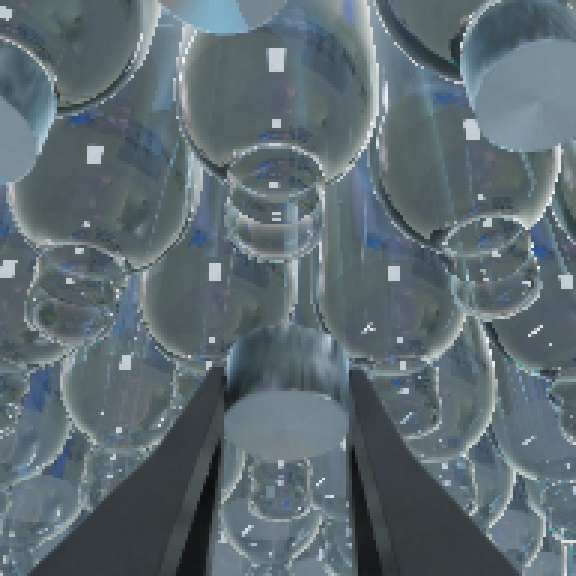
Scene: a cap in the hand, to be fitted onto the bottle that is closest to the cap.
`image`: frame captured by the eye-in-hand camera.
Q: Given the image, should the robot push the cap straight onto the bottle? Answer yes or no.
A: No. Move the cap 3.6 mm left and 12.6 mm toward the camera. Then push it straight on.
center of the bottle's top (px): (274, 229)
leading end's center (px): (288, 363)
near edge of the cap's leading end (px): (289, 324)
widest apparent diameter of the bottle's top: 99 px
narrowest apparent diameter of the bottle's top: 71 px
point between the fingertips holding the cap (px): (287, 386)
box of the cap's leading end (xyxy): [227, 325, 348, 397]
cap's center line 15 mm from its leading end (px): (286, 420)
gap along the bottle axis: 31.3 mm
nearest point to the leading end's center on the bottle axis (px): (272, 329)
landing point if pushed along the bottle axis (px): (288, 264)
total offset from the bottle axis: 13.1 mm
